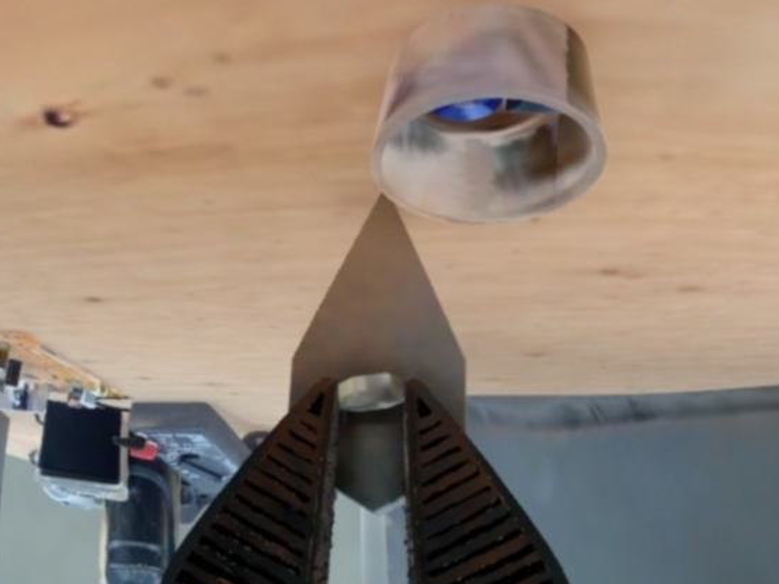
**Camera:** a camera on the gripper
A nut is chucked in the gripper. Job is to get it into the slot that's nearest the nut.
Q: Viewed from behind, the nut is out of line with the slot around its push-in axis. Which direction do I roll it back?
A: Clockwise

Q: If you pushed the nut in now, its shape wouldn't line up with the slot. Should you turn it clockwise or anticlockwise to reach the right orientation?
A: Turn it clockwise.

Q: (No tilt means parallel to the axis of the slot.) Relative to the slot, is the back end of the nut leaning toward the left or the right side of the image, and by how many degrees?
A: Toward the right side, 4 degrees

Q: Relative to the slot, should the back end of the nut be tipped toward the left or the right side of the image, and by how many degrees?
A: Toward the left side, 4 degrees

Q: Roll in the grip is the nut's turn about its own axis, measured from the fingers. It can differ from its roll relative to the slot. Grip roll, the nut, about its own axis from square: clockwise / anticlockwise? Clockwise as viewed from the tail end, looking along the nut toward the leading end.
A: anticlockwise

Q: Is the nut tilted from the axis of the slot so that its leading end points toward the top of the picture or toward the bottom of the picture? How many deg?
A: up, 3°

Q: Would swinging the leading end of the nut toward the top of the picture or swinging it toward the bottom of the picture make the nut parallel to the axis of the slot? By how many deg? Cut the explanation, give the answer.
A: down, 3°
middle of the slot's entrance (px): (376, 408)
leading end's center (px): (371, 398)
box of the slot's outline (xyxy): [342, 393, 409, 424]
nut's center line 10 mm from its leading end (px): (370, 388)
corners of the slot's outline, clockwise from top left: (343, 393), (409, 394), (409, 424), (342, 423)
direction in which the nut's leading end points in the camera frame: [-0.03, 0.29, 0.96]
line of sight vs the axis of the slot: 13°
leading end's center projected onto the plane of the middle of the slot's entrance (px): (374, 407)
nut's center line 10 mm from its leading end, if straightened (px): (367, 386)
